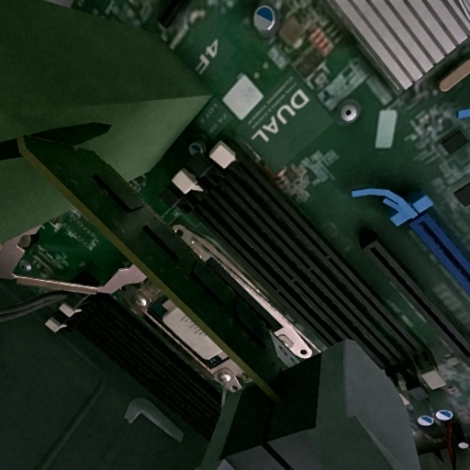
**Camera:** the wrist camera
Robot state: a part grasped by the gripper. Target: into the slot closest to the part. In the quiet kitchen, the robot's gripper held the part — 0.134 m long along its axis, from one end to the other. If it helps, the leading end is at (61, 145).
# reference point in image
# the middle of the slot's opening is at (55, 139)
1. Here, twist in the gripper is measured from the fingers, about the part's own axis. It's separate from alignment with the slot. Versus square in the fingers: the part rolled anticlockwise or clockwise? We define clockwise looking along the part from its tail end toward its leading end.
clockwise
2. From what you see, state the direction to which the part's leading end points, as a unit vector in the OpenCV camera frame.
[-0.67, -0.72, -0.16]
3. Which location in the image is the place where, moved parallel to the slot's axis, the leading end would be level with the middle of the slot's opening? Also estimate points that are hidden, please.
(51, 135)
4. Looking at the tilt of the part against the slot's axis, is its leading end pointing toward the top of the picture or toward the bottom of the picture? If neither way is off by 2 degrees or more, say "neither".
neither
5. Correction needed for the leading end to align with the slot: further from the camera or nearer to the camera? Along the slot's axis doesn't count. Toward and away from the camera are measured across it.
further
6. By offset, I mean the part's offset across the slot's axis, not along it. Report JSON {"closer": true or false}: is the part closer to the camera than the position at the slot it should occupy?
{"closer": true}
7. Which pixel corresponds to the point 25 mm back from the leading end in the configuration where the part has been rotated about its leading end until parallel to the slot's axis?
(157, 239)
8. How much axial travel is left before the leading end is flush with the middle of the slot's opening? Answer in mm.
2 mm
